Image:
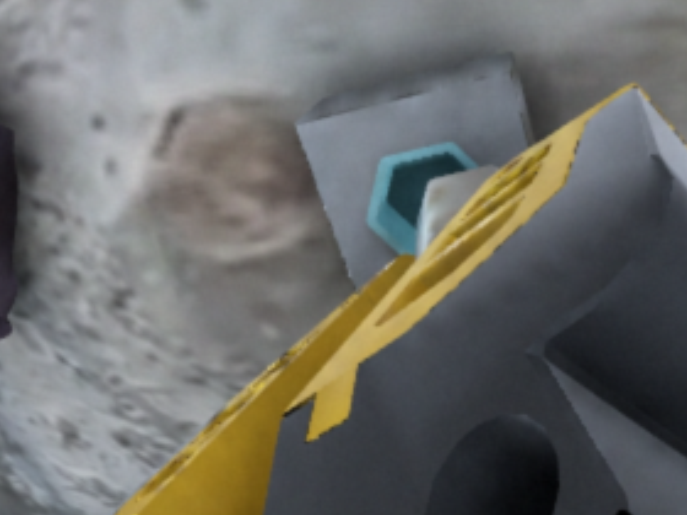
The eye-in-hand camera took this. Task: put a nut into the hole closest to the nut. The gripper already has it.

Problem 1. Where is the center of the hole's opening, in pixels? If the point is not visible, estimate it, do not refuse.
[434, 209]
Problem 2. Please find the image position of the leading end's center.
[475, 213]
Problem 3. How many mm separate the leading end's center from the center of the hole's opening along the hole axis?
5.2 mm
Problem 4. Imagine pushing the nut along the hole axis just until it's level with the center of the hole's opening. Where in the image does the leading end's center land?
[477, 199]
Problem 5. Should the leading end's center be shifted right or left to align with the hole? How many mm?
Left, 6.7 mm
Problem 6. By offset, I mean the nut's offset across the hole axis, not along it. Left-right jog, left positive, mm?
6.7 mm
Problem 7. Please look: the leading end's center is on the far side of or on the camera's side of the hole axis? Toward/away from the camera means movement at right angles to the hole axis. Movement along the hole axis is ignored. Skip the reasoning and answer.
Camera's side
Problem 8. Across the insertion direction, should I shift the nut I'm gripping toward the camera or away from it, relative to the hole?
I should shift it away from the camera.
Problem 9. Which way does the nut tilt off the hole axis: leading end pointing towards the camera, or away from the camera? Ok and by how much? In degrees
Towards, 14.9°
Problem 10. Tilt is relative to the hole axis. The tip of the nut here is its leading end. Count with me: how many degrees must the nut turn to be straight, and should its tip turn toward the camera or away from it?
14.9 degrees, away from the camera.
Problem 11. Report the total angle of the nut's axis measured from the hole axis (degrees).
18.3°
